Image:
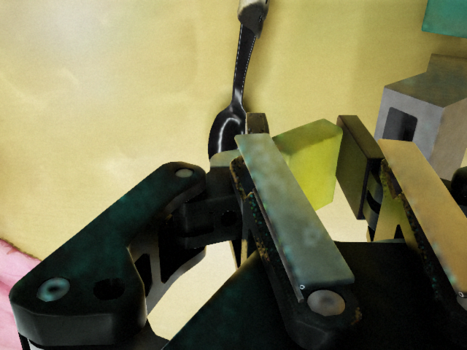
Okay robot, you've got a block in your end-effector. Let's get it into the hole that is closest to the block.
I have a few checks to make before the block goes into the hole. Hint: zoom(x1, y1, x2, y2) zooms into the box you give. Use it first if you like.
zoom(240, 30, 450, 240)
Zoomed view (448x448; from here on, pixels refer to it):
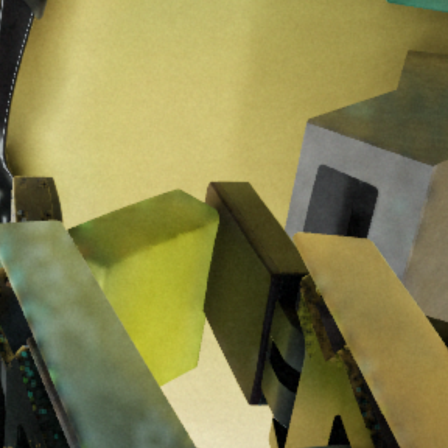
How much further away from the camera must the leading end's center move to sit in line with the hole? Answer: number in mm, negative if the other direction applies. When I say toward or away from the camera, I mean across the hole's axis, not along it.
5
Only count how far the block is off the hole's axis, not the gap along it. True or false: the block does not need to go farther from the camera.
False
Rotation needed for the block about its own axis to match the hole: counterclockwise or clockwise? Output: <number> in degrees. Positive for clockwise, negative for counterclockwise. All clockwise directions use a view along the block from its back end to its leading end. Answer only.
-2
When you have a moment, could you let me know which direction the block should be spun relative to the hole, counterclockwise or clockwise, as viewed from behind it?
Counterclockwise
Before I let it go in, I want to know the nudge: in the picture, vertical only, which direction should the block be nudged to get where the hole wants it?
Down
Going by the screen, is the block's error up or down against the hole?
The error is up on the screen.
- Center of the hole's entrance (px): (329,253)
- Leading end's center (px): (189,278)
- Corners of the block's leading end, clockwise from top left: (177,184), (230,211), (201,366), (154,336)
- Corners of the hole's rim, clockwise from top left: (317,162), (380,186), (341,339), (285,311)
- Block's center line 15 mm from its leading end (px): (129,306)
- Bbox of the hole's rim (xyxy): [285, 162, 380, 339]
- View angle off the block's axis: 47 degrees
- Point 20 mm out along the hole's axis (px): (268,281)
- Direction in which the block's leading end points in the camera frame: [0.78, -0.34, 0.52]
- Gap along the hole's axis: 43 mm
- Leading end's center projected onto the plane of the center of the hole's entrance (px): (334,216)
